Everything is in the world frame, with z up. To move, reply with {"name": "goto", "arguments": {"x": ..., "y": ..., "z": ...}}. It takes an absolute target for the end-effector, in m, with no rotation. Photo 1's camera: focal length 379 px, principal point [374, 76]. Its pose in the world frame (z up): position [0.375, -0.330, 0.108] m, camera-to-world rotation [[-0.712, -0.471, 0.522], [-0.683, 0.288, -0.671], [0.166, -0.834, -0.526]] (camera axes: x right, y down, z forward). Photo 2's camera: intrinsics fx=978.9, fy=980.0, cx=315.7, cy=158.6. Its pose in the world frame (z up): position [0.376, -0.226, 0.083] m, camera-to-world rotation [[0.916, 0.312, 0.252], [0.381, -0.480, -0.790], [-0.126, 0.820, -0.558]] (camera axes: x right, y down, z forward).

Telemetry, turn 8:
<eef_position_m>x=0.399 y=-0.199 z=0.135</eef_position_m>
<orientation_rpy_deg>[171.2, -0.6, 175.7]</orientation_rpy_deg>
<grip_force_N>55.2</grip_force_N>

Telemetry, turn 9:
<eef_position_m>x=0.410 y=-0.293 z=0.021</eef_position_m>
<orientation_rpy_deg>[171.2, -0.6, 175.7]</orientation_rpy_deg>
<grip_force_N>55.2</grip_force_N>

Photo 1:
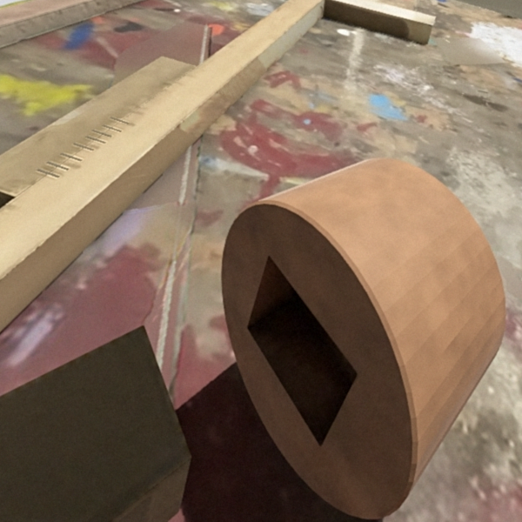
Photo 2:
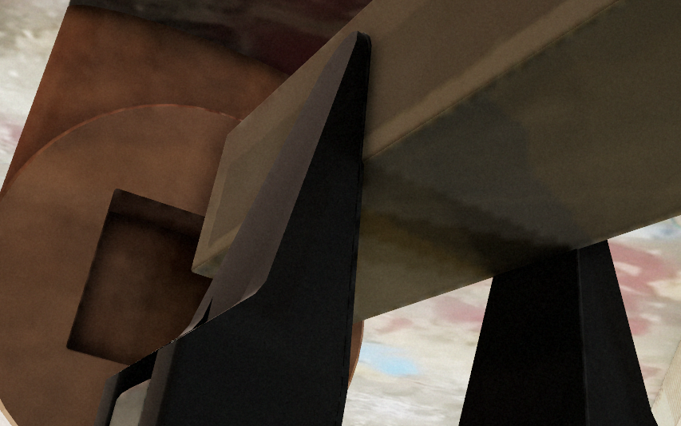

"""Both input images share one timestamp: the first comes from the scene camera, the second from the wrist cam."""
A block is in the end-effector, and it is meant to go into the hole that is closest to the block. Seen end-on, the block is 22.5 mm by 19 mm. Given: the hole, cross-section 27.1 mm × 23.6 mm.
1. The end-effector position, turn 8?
x=0.399 y=-0.199 z=0.135
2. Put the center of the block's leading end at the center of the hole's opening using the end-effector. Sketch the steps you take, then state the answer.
Now at x=0.410 y=-0.293 z=0.021
Move by x=-0.008 y=-0.022 z=0.002
x: 0.410 - 0.008 = 0.402
y: -0.293 - 0.022 = -0.315
z: 0.021 + 0.002 = 0.023
=> {"name": "goto", "arguments": {"x": 0.402, "y": -0.315, "z": 0.023}}
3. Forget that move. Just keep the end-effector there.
{"name": "goto", "arguments": {"x": 0.410, "y": -0.293, "z": 0.021}}
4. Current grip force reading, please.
55.2 N
